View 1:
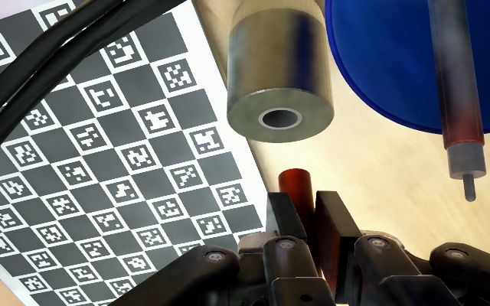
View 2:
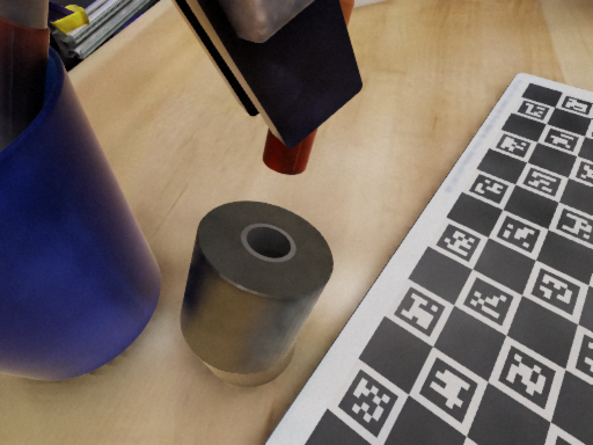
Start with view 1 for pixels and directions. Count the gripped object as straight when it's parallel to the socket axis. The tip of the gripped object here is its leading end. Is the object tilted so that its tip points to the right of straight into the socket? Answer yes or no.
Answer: no
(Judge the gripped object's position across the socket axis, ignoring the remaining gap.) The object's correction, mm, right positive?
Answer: -4.5 mm
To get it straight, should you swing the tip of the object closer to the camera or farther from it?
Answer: closer
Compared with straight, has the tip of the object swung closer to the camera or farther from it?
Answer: farther
